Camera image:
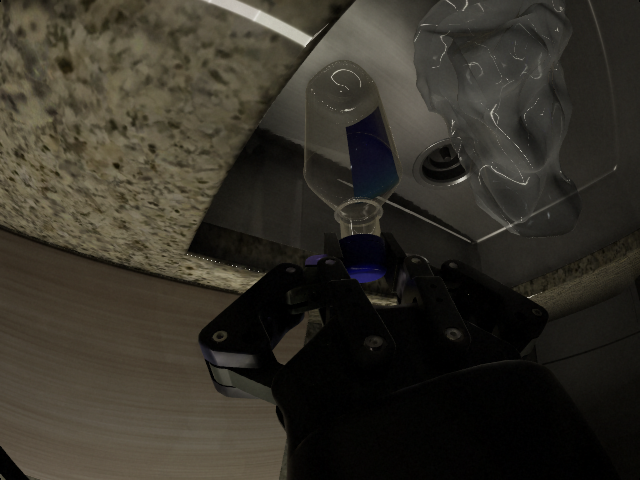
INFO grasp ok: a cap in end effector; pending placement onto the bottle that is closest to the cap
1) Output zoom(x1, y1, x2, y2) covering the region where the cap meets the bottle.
zoom(300, 200, 400, 300)
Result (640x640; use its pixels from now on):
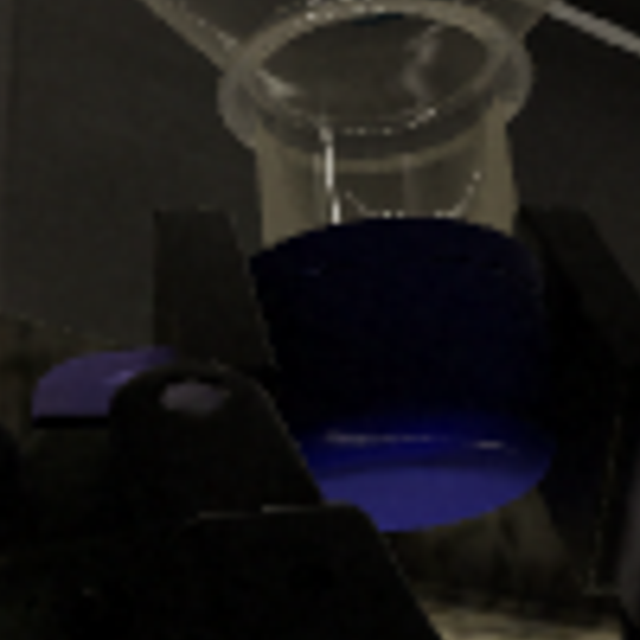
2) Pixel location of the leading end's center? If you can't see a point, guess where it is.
[381, 289]
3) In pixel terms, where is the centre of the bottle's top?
[395, 272]
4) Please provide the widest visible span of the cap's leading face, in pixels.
319
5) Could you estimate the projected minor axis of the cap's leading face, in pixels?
136
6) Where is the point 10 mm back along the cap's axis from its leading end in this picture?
[390, 388]
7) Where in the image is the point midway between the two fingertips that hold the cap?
[362, 301]
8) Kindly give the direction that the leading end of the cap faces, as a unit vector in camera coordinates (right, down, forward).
[-0.03, -0.89, 0.45]
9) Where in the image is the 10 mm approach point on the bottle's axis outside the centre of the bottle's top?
[404, 367]
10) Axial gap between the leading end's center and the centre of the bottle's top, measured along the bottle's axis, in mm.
4 mm
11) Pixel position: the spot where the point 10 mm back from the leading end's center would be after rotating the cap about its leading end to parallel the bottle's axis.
[390, 388]
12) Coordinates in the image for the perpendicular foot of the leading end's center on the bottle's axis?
[399, 312]
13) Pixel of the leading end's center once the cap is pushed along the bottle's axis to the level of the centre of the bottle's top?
[377, 248]
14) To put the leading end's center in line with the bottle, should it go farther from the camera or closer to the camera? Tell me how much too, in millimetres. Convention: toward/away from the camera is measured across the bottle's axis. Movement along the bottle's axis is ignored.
5 mm farther
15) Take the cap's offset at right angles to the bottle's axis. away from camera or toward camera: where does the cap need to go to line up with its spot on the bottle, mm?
away from camera, 5 mm
